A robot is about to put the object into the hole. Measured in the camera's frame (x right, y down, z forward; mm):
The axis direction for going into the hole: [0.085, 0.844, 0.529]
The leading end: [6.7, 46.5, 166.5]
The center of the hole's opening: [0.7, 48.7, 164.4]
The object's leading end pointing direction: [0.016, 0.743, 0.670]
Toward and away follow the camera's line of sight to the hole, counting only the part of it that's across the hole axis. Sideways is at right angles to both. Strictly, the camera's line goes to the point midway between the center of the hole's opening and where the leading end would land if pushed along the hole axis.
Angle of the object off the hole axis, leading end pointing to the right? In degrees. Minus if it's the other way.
-3
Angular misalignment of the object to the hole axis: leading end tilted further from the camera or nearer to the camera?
further
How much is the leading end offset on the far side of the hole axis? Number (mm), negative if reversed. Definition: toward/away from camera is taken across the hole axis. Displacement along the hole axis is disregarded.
2.6
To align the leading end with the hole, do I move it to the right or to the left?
left
